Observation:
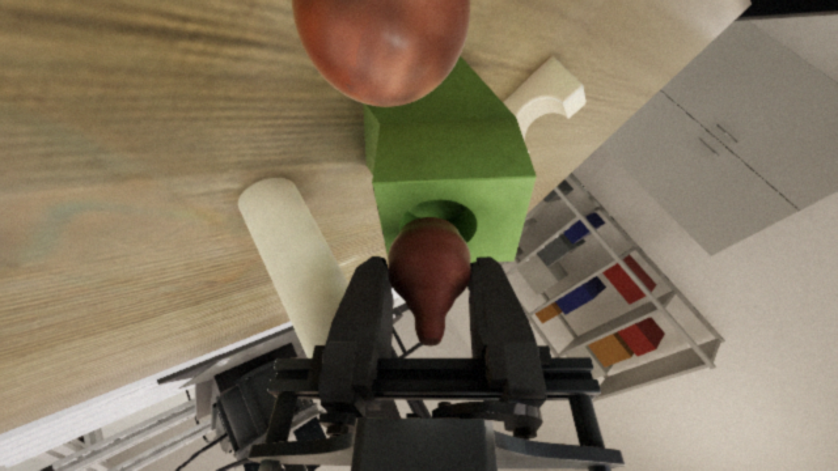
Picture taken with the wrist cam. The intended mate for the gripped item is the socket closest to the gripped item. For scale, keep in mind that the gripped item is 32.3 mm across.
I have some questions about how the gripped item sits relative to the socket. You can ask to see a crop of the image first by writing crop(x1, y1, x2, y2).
crop(260, 210, 490, 440)
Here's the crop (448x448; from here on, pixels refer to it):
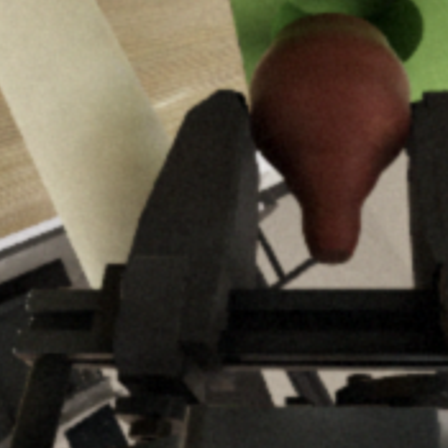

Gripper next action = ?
Move the gripped item 4.0 mm to the right. Then push it straight in.
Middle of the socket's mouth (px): (347, 34)
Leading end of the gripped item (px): (329, 54)
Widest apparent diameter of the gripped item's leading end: 123 px
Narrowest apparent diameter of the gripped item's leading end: 81 px
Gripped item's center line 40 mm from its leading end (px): (331, 230)
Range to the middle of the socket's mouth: 14.4 cm
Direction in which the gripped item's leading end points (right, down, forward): [0.01, -0.75, 0.66]
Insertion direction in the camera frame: [0.00, -0.76, 0.65]
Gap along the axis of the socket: 5.4 mm
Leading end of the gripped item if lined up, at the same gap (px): (348, 53)
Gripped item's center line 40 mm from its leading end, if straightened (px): (333, 232)
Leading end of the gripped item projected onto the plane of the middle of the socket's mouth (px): (328, 35)
